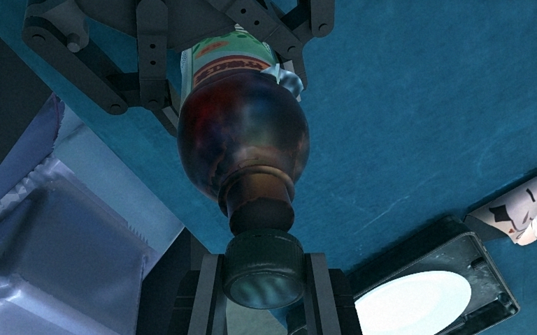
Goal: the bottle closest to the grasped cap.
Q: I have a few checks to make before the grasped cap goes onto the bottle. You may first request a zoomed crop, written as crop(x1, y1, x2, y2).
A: crop(170, 170, 330, 330)
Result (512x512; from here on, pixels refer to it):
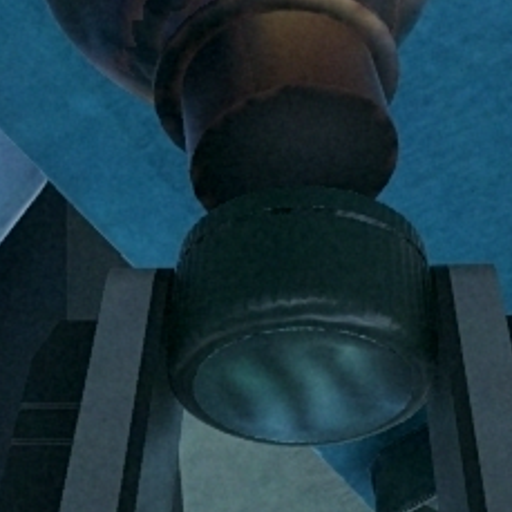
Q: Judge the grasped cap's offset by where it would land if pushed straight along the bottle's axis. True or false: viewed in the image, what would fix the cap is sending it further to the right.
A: True
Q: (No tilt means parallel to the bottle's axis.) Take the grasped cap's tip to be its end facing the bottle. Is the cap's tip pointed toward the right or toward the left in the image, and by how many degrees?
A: Toward the right, 9.7°
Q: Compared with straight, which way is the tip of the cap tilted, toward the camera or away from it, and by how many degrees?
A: Toward the camera, 4.4°
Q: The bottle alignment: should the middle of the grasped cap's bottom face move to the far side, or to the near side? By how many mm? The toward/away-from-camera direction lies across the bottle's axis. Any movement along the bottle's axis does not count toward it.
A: near side, 5 mm
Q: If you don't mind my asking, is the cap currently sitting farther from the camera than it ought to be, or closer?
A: farther
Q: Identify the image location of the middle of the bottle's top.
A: (295, 164)
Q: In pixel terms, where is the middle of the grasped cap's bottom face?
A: (302, 262)
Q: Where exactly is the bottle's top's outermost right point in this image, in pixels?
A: (399, 140)
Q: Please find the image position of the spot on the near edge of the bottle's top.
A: (279, 85)
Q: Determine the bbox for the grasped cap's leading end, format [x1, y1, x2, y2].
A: [178, 184, 427, 330]
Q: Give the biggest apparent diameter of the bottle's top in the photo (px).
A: 211 px
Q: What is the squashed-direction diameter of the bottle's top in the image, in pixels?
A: 149 px
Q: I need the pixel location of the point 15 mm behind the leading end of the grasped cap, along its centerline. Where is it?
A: (303, 382)
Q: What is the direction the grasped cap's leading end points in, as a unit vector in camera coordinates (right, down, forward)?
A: [-0.01, -0.67, 0.74]
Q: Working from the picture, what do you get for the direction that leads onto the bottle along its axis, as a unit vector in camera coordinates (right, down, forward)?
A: [-0.17, -0.58, 0.80]
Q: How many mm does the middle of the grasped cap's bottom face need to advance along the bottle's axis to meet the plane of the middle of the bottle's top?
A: 10 mm
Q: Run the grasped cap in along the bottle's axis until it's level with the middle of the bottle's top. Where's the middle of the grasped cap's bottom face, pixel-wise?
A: (288, 197)
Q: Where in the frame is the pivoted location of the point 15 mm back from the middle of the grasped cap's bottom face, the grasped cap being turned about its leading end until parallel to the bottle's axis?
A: (325, 372)
